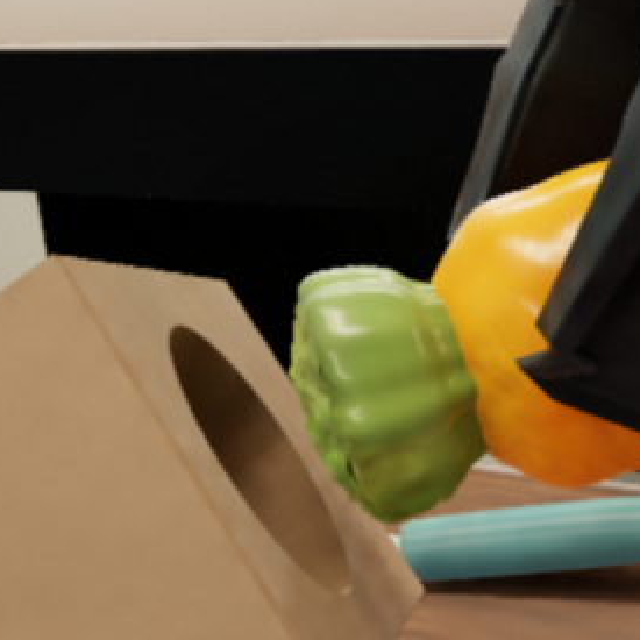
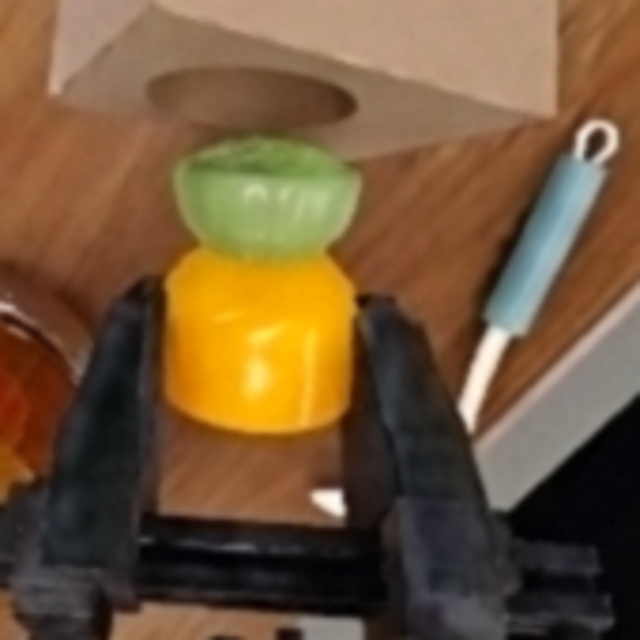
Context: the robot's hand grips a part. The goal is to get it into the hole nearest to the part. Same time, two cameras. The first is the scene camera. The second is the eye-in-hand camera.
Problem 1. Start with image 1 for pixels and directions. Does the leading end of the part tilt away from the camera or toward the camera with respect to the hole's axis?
toward

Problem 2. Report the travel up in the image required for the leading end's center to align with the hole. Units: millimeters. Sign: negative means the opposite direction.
-2

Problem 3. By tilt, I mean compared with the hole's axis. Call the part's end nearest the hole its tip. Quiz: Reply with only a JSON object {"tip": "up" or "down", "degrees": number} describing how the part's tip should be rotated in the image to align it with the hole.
{"tip": "down", "degrees": 17.7}

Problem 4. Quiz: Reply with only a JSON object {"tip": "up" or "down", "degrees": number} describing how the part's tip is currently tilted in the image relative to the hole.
{"tip": "up", "degrees": 17.7}

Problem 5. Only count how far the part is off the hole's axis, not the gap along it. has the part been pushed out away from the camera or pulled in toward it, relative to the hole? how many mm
pushed out away from the camera, 4 mm
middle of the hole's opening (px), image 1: (262, 456)
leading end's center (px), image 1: (299, 410)
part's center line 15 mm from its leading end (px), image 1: (417, 377)
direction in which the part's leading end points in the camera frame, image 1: [-0.96, 0.27, 0.11]
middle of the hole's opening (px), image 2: (249, 102)
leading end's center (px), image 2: (272, 138)
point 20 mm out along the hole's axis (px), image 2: (240, 213)
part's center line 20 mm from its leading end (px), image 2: (263, 247)
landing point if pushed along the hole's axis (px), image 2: (275, 104)
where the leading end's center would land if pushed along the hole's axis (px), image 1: (258, 436)

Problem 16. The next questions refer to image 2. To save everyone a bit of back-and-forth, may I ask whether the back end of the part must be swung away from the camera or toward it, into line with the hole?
Toward

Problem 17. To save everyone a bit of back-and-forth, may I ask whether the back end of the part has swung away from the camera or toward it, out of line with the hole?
Away
